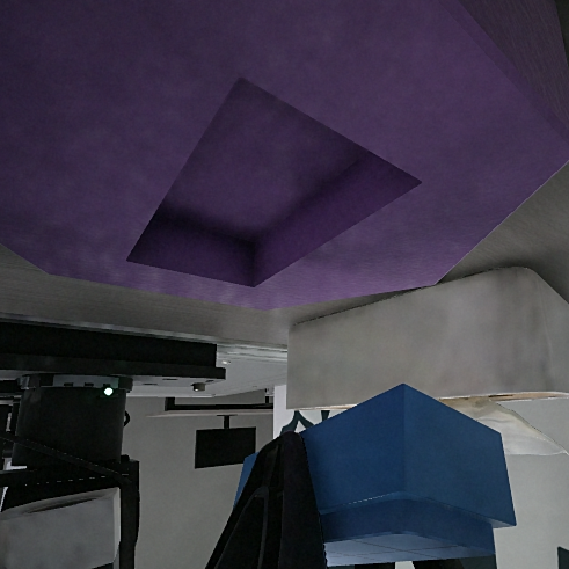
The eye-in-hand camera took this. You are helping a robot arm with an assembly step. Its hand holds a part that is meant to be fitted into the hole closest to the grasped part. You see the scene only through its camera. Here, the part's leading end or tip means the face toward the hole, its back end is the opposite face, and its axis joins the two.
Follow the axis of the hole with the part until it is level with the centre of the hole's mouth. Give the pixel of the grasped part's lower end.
[350, 275]
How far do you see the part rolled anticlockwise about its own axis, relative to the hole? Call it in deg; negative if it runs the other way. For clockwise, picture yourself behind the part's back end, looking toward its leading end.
1
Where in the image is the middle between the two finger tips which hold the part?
[340, 463]
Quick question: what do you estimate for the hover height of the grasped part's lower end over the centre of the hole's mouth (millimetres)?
47.1
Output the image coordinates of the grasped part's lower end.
[357, 446]
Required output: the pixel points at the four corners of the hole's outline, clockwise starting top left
[239, 75], [423, 182], [254, 287], [125, 260]
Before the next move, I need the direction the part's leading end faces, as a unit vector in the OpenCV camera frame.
[0.06, -0.80, 0.60]
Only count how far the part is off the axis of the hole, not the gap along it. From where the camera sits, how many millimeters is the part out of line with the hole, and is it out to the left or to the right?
24.0 mm, to the right
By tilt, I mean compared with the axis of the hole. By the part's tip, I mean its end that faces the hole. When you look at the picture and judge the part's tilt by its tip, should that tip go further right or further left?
The tip should go further left.
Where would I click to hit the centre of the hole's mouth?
[249, 228]
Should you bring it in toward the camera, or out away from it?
In toward the camera
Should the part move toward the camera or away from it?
toward
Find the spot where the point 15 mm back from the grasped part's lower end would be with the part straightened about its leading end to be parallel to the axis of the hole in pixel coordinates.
[359, 509]
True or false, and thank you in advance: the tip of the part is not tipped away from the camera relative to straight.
False
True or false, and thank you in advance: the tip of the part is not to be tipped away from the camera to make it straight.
True
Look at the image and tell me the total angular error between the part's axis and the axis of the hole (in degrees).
25
